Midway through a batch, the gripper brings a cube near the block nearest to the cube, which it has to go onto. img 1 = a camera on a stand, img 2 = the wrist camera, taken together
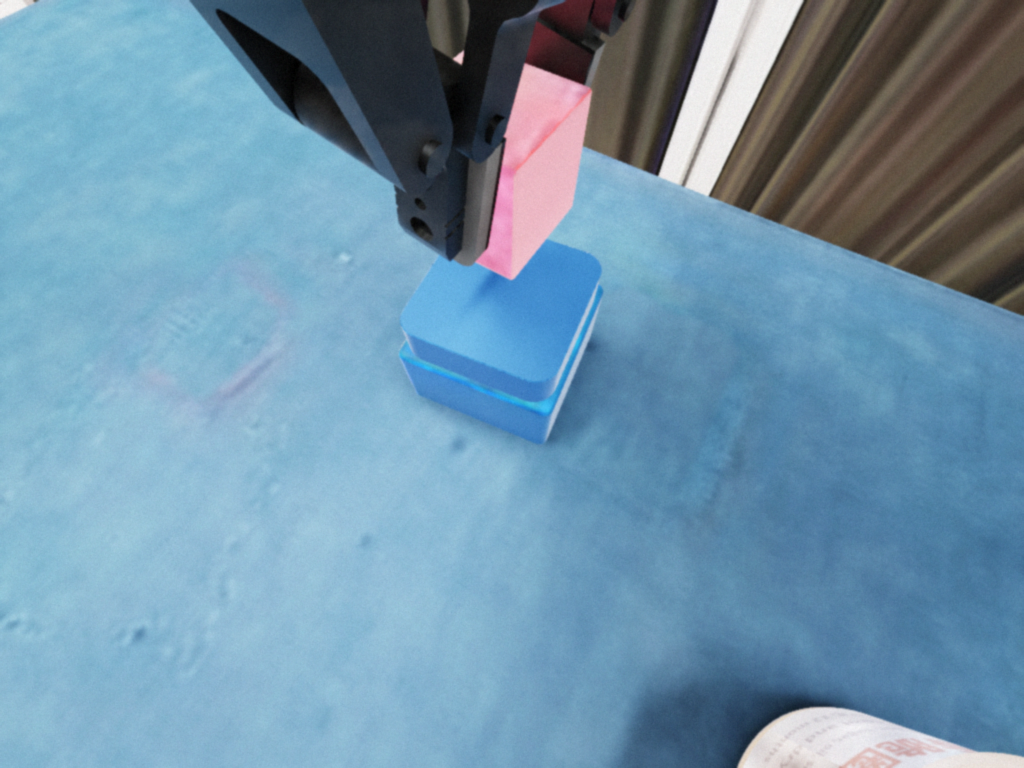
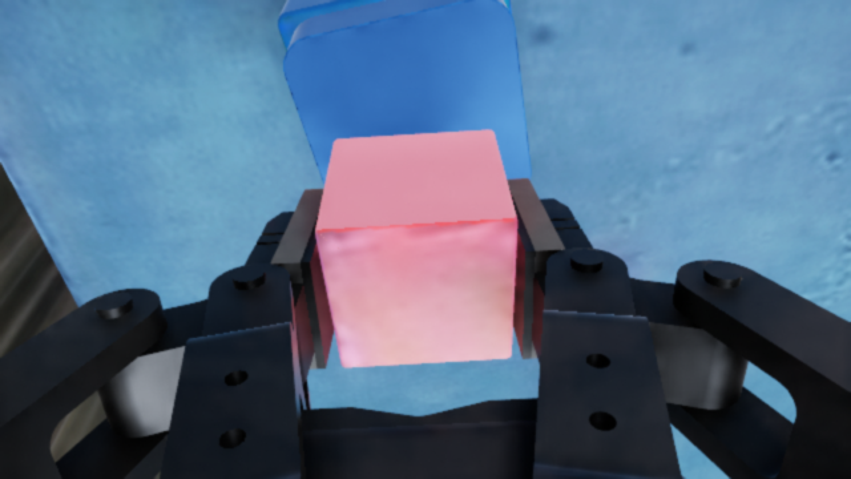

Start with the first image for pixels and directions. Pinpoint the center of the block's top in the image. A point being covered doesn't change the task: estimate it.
x=503, y=291
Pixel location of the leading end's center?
x=494, y=218
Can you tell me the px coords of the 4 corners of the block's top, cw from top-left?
x=466, y=211, x=608, y=258, x=550, y=390, x=389, y=327
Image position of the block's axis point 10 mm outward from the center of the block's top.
x=503, y=273
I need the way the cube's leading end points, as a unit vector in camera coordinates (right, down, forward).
[-0.02, 0.45, 0.89]
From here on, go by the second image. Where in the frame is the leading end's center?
x=418, y=200
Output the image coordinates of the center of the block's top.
x=416, y=127
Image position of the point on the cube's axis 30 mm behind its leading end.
x=421, y=283
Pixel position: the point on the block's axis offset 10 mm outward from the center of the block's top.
x=417, y=144
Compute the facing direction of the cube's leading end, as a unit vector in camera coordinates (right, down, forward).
[-0.03, -0.59, 0.81]
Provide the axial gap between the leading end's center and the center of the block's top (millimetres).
32.2 mm
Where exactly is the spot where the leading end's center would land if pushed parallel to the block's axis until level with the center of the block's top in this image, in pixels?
x=413, y=138
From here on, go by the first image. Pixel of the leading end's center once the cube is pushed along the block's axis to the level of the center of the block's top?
x=497, y=285
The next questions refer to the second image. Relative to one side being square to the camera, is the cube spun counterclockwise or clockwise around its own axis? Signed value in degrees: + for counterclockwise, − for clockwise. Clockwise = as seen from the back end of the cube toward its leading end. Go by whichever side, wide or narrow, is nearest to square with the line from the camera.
2
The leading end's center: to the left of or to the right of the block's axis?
left
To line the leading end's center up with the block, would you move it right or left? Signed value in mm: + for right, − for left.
1.0
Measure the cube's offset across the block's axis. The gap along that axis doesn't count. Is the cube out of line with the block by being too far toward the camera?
No
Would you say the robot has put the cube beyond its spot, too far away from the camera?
Yes
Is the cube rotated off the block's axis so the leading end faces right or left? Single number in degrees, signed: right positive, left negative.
1
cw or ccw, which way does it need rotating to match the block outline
ccw
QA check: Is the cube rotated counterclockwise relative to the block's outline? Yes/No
No
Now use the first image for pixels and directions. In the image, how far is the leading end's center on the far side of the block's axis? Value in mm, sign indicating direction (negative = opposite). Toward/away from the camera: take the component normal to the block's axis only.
2.7
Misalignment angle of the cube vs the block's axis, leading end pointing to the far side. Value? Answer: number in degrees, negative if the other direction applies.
-1
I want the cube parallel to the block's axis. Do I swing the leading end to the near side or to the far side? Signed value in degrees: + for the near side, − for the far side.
-1
